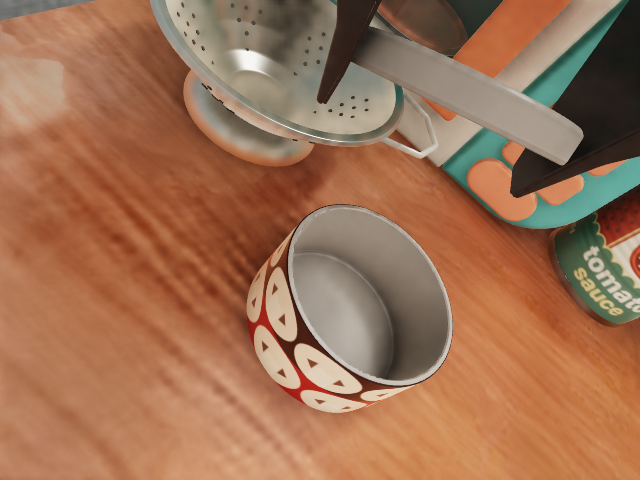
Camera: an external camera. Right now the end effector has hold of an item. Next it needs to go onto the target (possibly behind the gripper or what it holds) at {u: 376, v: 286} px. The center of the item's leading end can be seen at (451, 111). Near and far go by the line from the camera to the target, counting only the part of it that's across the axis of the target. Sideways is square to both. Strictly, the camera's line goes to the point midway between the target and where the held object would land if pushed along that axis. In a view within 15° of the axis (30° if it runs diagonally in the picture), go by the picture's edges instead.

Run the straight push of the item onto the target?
No. Tilt the item's rear end 19° down in the image and 22° closer to the camera, pivoting on its leading end. Shift the item 24.2 mm down in the image and 23.5 mm closer to the camera. Then guide it straight on.
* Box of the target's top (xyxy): [287, 202, 453, 387]
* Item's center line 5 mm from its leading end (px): (460, 94)
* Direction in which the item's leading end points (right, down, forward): [-0.41, 0.84, 0.35]
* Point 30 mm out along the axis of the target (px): (440, 237)
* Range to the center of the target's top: 14.7 cm
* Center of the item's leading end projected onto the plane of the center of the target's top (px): (362, 201)
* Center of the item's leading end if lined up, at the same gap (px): (483, 205)
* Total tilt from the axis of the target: 29°
